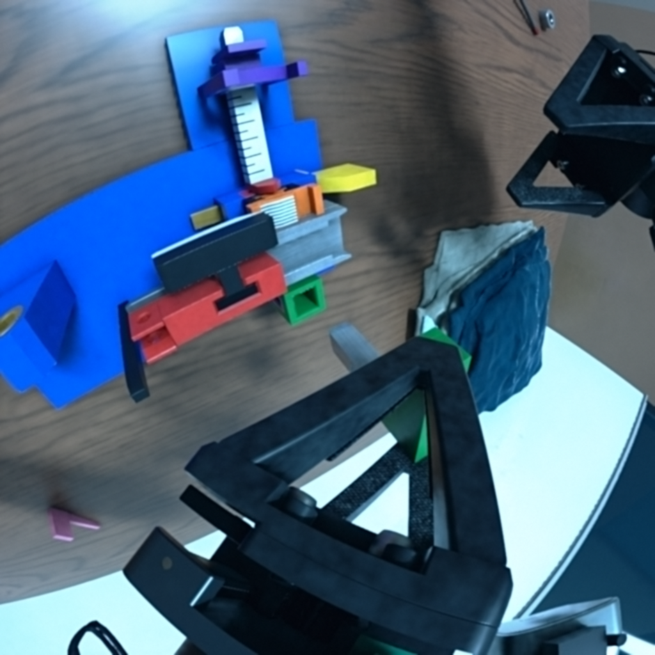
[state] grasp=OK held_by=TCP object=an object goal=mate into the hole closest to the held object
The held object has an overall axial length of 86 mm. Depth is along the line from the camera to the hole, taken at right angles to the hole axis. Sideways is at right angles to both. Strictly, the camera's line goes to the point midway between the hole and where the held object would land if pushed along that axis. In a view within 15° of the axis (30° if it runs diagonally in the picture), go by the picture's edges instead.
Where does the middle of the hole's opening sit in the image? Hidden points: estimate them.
(306, 302)

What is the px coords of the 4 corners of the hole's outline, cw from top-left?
(292, 297), (315, 286), (319, 307), (297, 318)

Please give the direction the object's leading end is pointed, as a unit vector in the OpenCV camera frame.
[-0.46, -0.55, 0.70]

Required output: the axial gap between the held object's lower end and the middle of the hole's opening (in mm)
27.4

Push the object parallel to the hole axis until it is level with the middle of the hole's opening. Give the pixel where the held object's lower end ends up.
(313, 310)

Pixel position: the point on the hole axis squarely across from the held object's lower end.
(330, 324)

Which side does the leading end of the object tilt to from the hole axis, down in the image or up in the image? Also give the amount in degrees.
5° up

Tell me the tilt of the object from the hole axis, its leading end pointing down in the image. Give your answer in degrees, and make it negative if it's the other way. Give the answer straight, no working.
-5

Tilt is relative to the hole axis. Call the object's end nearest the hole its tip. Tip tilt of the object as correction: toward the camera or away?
As correction, the tip should be tilted 3° toward the camera.

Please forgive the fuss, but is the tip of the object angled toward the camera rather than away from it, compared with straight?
No

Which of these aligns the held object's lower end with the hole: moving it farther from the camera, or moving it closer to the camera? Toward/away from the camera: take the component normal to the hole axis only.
closer

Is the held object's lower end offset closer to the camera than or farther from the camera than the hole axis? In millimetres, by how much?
9.2 mm farther

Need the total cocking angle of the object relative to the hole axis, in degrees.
6
